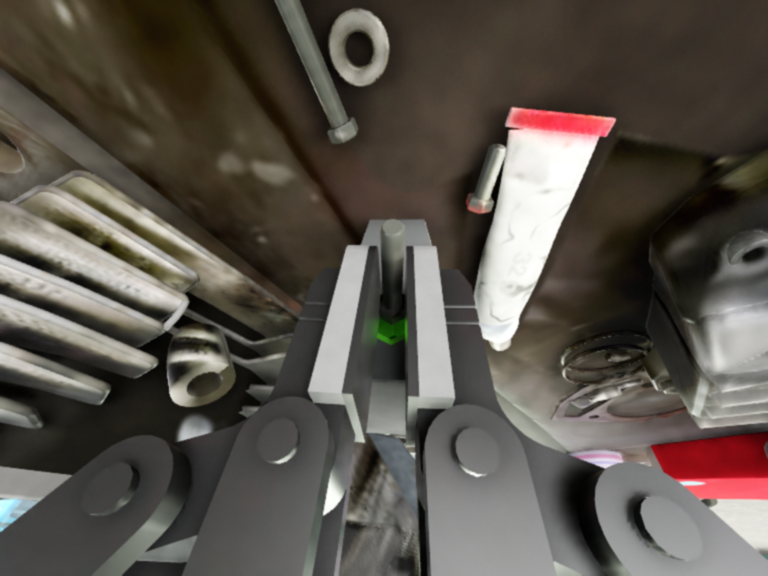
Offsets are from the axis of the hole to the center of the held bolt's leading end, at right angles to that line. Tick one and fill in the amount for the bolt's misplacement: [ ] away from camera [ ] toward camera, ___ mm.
Away from camera, 2 mm

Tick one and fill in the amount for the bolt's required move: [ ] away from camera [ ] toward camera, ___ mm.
Toward camera, 2 mm

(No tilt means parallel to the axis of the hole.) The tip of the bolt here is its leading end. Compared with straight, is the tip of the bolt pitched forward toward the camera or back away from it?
The tip is pitched back away from the camera.
